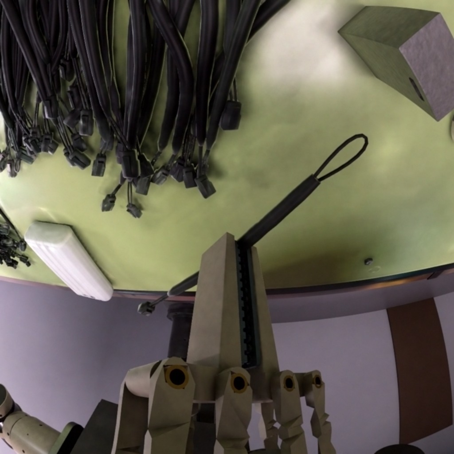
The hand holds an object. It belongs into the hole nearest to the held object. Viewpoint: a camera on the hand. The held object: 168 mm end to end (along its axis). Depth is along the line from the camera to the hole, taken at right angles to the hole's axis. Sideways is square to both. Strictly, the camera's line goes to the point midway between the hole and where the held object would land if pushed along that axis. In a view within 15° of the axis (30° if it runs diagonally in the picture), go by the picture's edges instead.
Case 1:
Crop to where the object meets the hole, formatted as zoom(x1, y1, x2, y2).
zoom(244, 0, 454, 210)
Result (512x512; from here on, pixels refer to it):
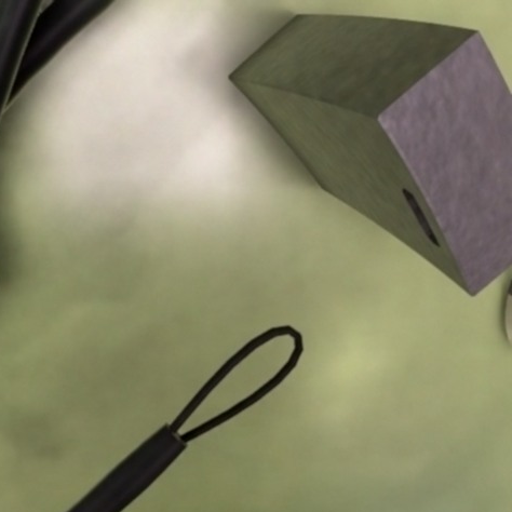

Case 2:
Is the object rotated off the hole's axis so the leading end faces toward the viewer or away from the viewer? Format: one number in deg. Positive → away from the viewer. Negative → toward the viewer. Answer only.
+10

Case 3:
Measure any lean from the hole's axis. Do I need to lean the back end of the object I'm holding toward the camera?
No.

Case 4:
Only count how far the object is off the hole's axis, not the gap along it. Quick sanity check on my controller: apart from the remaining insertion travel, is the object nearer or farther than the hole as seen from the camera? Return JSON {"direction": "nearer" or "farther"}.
{"direction": "nearer"}

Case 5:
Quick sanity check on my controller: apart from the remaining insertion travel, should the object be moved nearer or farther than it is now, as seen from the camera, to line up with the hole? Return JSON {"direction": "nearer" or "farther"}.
{"direction": "farther"}
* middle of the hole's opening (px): (420, 217)
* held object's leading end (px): (300, 332)
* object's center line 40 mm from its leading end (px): (106, 491)
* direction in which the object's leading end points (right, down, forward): [0.65, -0.55, -0.52]
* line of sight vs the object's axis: 80 degrees
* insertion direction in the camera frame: [0.57, -0.49, -0.66]
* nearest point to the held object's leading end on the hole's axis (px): (293, 324)
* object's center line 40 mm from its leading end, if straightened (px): (115, 481)
